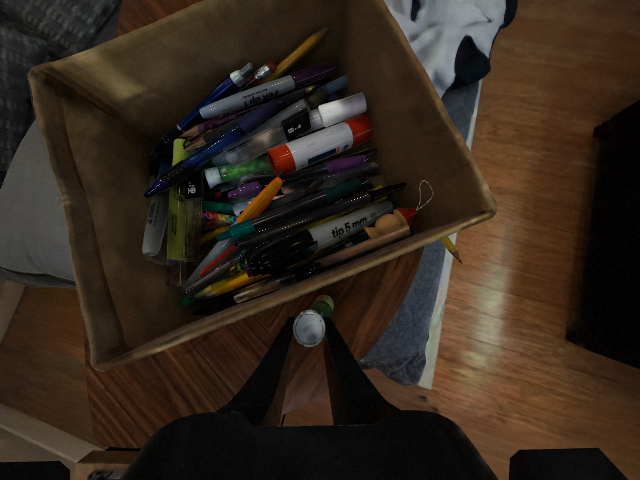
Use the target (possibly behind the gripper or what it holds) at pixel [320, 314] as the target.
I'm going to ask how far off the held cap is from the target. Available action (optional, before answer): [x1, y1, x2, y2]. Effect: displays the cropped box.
[250, 280, 350, 380]
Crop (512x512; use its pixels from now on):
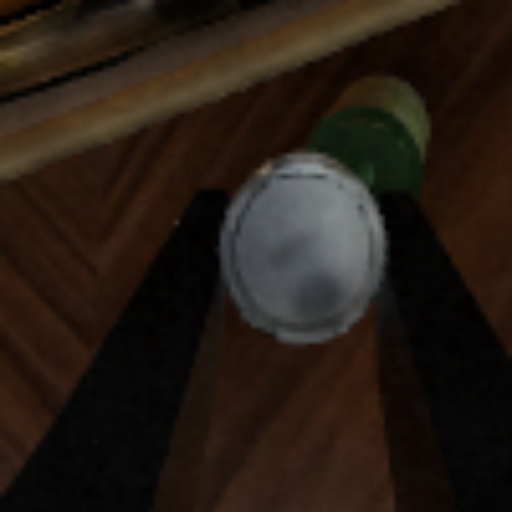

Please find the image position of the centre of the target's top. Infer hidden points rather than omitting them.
[359, 178]

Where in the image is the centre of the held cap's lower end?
[303, 226]

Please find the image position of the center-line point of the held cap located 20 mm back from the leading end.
[305, 252]

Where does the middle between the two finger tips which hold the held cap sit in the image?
[289, 217]

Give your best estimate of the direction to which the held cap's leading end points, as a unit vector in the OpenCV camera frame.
[-0.06, 0.25, 0.97]

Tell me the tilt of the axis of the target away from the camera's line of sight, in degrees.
14°

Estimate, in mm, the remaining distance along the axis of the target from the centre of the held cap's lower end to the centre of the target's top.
Can't tell exactly from nearly end-on: probably 7 to 24 mm. A side view would help.

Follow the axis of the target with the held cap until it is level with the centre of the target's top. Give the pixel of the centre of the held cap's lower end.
[315, 197]

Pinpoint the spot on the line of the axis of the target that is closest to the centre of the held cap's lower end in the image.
[352, 204]

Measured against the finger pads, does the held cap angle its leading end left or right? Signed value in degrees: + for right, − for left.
1

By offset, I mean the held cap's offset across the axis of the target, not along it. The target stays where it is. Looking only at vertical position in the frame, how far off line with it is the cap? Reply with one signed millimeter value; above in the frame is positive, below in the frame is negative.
-3 mm

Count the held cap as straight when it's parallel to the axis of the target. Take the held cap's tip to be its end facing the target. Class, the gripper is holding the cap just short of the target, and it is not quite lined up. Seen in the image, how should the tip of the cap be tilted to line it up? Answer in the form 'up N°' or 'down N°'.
up 7°

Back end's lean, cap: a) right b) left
a
